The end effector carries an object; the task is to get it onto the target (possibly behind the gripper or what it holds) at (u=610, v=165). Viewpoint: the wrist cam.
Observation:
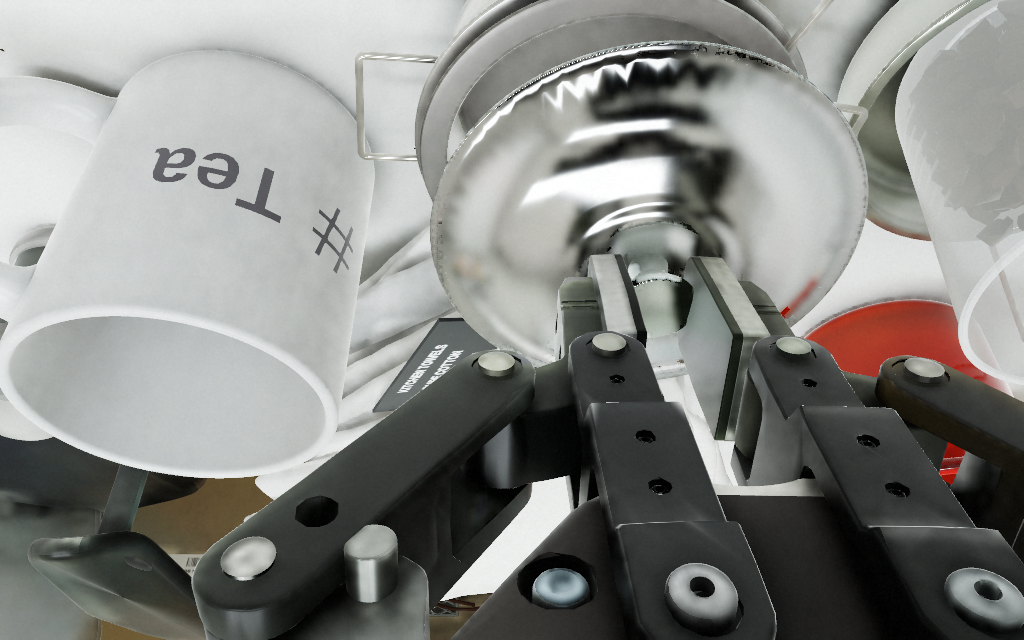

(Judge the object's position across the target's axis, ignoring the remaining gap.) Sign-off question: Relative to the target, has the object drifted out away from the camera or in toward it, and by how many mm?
In toward the camera, 5.3 mm

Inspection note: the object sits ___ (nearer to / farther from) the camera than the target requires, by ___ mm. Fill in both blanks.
Nearer to, 5.3 mm

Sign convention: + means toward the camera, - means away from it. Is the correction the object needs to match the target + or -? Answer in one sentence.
The correction is -.

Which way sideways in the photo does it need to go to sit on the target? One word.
left

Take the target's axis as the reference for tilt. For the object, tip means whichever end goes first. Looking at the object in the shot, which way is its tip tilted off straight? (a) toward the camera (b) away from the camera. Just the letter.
b

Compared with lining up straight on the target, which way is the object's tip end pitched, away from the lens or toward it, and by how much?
Away from the lens, 7°

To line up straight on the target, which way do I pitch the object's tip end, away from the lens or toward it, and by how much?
Toward the lens, 7°
